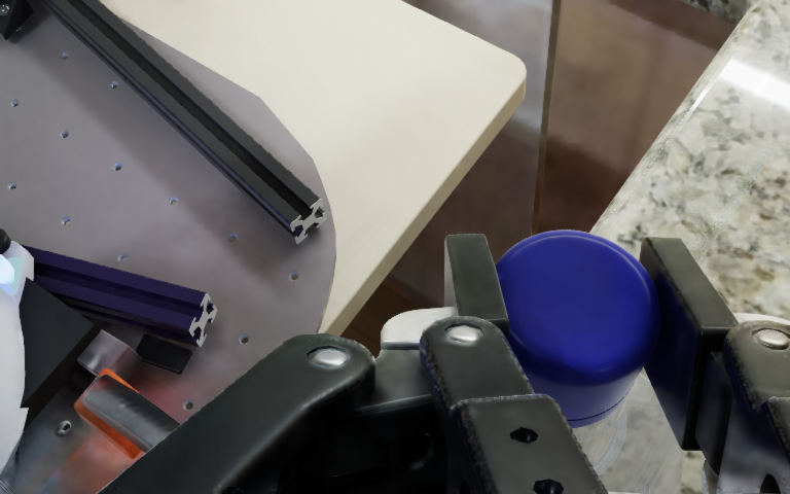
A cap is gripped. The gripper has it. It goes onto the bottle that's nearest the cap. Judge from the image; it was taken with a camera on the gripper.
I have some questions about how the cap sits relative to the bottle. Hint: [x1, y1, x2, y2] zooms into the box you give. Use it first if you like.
[440, 230, 690, 480]
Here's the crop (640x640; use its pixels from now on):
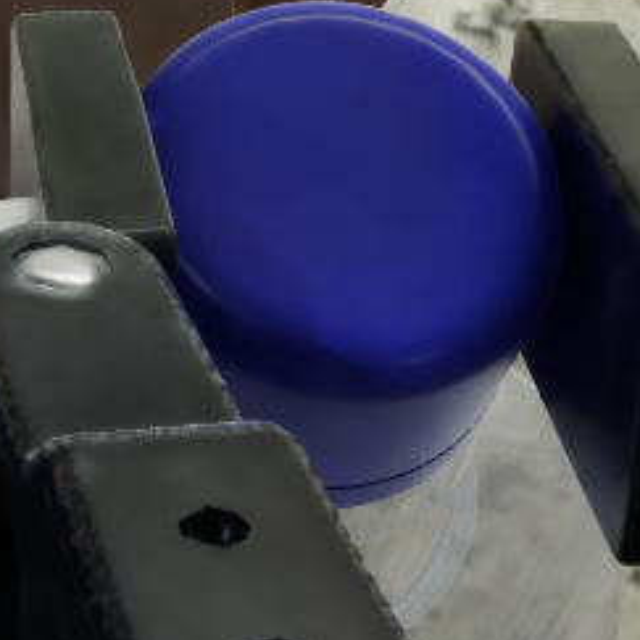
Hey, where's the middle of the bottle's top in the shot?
x=312, y=388
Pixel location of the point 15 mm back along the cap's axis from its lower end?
x=329, y=221
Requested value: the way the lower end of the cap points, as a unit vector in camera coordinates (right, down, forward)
[-0.01, 0.55, 0.84]
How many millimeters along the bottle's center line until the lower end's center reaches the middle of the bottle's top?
8 mm
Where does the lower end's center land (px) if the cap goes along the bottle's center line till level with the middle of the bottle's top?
x=286, y=361
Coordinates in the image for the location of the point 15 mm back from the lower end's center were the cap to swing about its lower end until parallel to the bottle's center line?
x=309, y=235
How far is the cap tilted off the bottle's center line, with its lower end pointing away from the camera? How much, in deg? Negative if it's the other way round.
-5
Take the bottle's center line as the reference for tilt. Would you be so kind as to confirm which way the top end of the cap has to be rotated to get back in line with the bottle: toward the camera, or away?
Toward
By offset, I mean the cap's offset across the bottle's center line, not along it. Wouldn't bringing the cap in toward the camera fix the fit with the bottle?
Yes
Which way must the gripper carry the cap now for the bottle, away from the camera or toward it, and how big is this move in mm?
Toward the camera, 2 mm.
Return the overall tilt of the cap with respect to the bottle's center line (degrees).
7
